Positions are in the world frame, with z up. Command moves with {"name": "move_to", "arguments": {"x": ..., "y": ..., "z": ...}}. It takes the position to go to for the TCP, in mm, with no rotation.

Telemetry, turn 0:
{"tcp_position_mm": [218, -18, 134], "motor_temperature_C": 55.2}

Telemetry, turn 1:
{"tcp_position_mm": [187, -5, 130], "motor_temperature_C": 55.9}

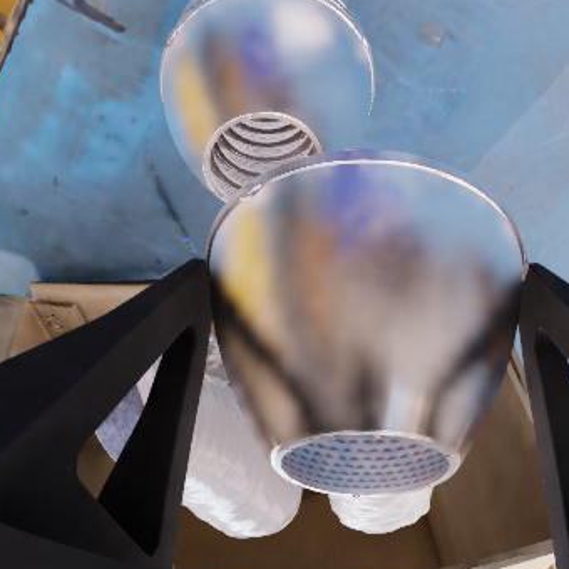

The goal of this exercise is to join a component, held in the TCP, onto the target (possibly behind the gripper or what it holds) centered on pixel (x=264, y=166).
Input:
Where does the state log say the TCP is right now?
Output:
[187, -5, 130]
